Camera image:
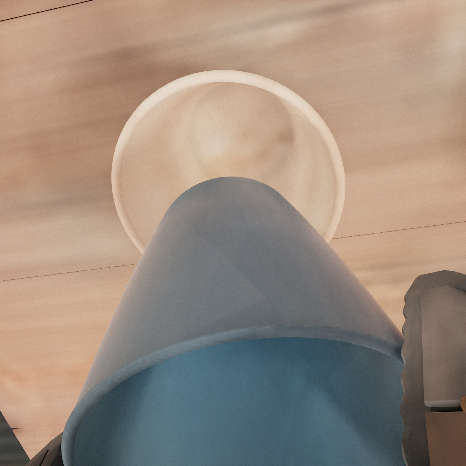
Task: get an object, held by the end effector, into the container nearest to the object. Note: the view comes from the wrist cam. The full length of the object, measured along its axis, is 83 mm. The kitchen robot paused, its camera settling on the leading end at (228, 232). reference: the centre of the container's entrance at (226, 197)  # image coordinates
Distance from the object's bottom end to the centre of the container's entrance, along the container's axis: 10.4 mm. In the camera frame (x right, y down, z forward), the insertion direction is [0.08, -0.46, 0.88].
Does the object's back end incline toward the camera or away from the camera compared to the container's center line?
Away
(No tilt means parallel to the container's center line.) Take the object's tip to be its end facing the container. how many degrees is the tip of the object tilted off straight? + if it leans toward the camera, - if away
+7°
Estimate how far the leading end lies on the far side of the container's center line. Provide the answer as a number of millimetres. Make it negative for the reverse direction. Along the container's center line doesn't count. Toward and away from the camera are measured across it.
8.9
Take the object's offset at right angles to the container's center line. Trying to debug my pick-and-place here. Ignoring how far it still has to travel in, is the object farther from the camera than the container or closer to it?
Farther
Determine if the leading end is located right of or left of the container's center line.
Right
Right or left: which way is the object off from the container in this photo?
It's off to the right.
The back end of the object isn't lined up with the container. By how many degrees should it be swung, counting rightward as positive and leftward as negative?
-11°
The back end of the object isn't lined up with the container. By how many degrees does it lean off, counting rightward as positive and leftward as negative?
+11°
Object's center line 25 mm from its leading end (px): (234, 278)
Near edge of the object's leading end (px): (243, 175)
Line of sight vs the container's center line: 24°
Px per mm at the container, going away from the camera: 2.4
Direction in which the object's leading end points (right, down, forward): [-0.09, -0.59, 0.80]
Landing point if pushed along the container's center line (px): (231, 219)
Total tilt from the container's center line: 13°
